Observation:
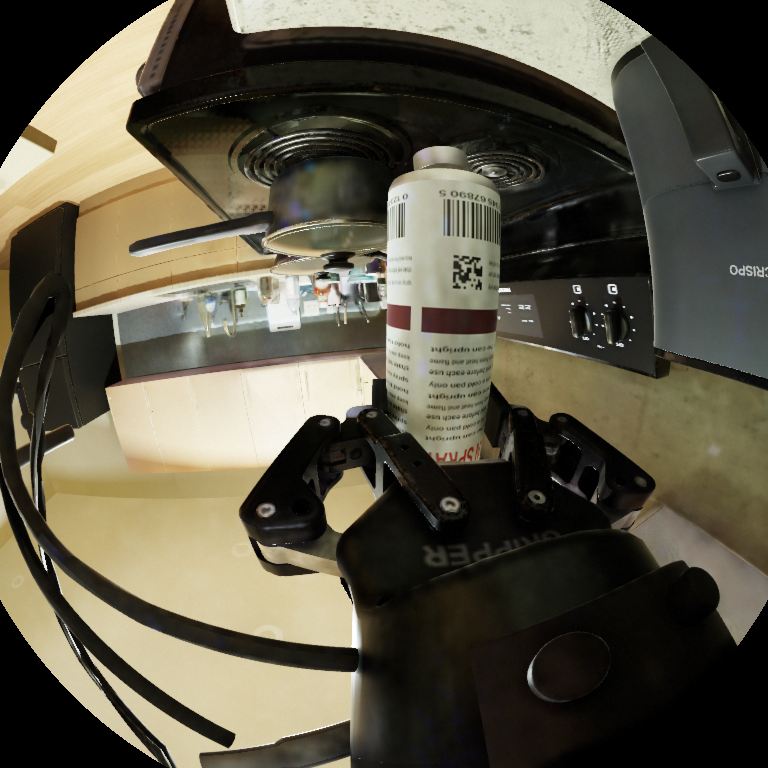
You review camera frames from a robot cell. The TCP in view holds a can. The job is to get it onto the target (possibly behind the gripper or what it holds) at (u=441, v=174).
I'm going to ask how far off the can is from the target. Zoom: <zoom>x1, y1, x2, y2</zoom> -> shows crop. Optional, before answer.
<zoom>290, 150, 600, 460</zoom>
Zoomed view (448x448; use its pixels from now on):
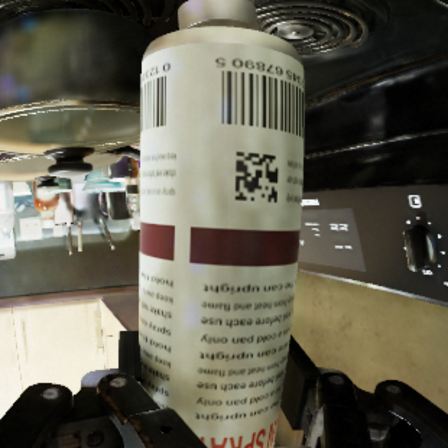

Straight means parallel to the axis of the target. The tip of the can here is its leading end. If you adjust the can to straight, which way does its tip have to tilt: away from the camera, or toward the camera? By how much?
Away from the camera, 3 degrees

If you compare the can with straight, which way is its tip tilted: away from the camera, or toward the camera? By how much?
Toward the camera, 3 degrees

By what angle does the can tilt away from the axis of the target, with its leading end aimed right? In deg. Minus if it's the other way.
5

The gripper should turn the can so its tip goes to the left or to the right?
So the tip goes to the left.

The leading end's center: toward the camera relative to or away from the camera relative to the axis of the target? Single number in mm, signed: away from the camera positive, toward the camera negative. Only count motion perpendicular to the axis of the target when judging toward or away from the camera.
1.8
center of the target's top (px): (219, 35)
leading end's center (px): (222, 52)
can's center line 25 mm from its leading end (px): (222, 122)
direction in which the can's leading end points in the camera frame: [0.01, -0.95, -0.32]
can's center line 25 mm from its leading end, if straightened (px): (228, 121)
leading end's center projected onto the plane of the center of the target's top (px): (221, 37)
